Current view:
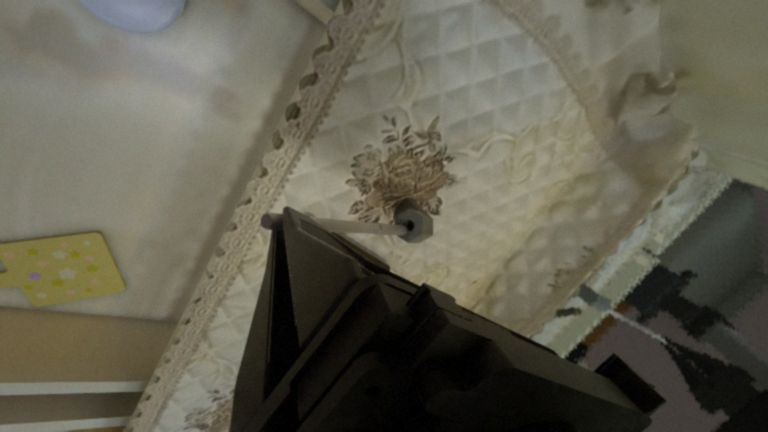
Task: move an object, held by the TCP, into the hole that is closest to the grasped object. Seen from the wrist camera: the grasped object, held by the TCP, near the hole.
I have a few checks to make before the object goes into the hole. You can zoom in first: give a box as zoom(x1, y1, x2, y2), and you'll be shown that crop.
zoom(350, 180, 450, 280)
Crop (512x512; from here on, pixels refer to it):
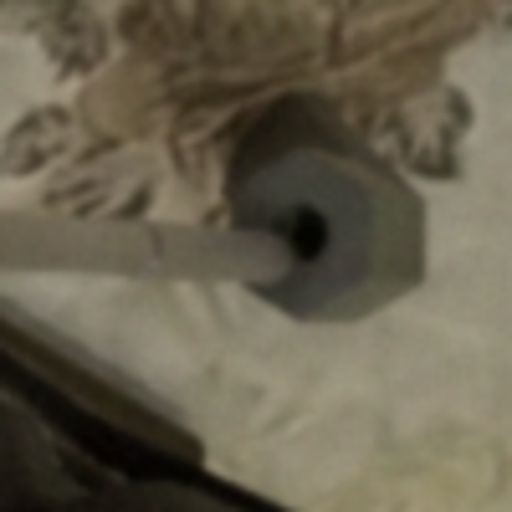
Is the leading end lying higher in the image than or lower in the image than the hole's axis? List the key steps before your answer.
Leading end at (267, 258), hole at (298, 233)
Gap along the axis ≈ 2.6 mm
Pushed straight in, it lands at (273, 258)
Its miss has a component of 27.8 px down in the image
Scale that way ≈ 6.15 px/mm
Offset = 27.8 / 6.15 = 4.5 mm
Answer: lower
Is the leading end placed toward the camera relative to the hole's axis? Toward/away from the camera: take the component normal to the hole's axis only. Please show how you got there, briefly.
Leading end at (267, 258), hole at (298, 233)
Gap along the axis ≈ 2.6 mm
Pushed straight in, it lands at (273, 258)
Its miss has a component of 21.8 px away from the camera
Scale that way ≈ 5.76 px/mm
Offset = 21.8 / 5.76 = 3.8 mm
Answer: no
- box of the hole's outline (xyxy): [269, 202, 327, 264]
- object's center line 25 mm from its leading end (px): (206, 254)
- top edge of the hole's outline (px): (301, 202)
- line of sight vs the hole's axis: 20°
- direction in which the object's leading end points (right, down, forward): [0.41, 0.07, 0.91]
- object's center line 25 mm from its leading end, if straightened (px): (205, 252)
